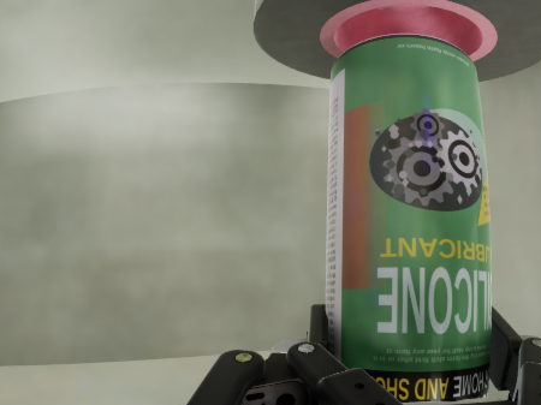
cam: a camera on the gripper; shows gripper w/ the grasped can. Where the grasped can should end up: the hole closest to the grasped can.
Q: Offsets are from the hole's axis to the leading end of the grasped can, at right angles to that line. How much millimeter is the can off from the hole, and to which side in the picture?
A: 2.9 mm to the left
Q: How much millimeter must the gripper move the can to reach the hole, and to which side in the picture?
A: 2.9 mm to the right
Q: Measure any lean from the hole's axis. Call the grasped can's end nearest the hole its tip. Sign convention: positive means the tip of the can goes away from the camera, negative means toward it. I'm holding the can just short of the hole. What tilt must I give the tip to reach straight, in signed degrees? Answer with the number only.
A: -12
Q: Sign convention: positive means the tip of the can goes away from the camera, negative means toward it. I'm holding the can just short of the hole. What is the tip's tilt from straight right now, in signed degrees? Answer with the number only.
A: 12
